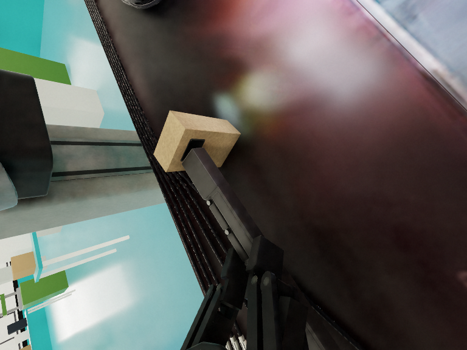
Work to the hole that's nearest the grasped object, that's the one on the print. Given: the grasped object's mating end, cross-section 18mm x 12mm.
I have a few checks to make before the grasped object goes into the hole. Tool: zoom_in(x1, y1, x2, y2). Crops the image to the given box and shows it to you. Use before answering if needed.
zoom_in(150, 130, 260, 240)
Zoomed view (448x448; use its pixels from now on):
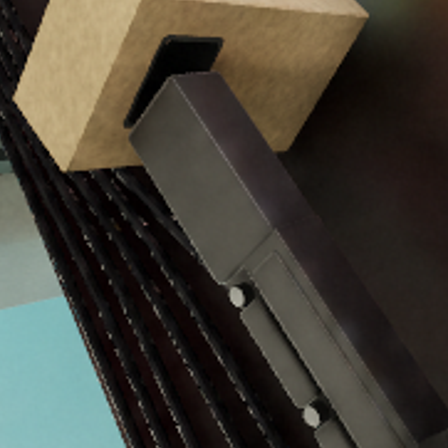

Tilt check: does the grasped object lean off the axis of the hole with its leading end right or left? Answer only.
Right

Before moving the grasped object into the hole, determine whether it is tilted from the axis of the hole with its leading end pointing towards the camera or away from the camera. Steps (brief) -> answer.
If it were straight, the grasped object would be seen about 54° from end-on
It's seen about 65° from end-on
Its rear end leans 65 - 54 = 11° away from the camera, so its leading end points towards the camera
So: Towards

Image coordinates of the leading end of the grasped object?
[171, 102]

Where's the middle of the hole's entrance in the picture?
[173, 83]

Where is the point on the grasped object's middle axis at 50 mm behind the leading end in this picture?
[323, 337]

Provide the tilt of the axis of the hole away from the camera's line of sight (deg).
53°

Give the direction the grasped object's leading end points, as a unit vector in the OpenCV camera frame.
[-0.55, -0.80, 0.25]

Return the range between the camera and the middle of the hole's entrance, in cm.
15.3 cm

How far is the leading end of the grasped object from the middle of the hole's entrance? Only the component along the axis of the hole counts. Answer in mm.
3.3 mm

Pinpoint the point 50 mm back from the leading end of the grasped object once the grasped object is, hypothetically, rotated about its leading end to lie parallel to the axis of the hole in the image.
[338, 310]
